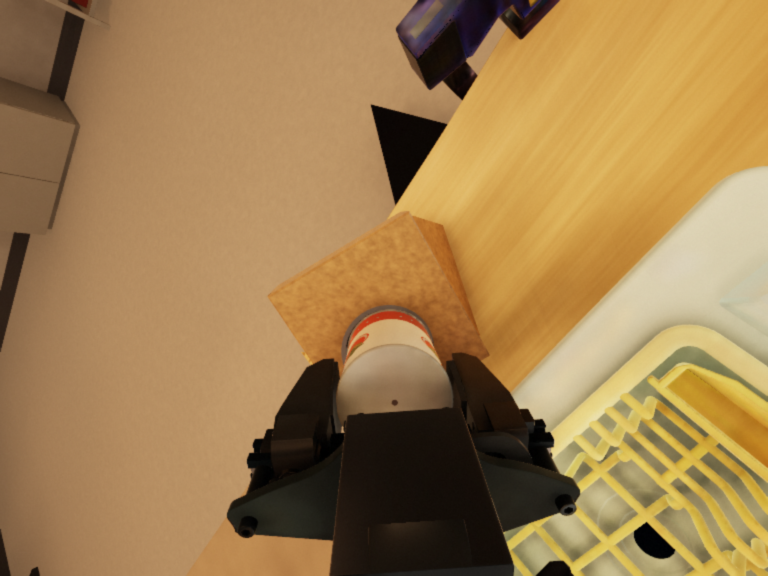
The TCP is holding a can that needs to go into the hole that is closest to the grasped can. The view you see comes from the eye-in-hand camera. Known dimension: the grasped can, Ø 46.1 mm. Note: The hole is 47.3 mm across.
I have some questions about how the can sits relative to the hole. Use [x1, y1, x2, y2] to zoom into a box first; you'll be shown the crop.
[300, 280, 450, 430]
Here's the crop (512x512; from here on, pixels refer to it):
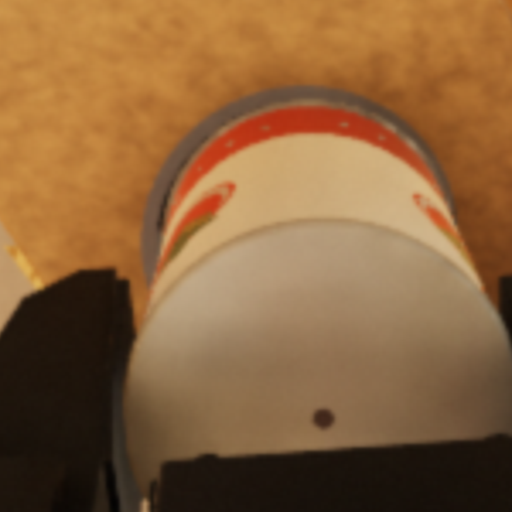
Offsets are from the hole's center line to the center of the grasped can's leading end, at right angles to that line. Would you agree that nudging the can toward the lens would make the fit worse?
Yes
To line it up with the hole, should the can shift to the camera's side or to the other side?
the other side
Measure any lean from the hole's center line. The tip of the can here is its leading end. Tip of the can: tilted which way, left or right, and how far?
4° to the right
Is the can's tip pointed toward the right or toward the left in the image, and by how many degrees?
Toward the right, 4°
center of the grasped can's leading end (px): (308, 242)
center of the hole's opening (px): (300, 240)
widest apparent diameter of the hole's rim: 287 px
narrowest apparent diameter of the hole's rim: 271 px
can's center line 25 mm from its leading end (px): (313, 302)
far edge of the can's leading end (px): (349, 373)
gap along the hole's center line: 10 mm
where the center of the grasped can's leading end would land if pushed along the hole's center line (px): (302, 222)
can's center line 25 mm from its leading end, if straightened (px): (328, 302)
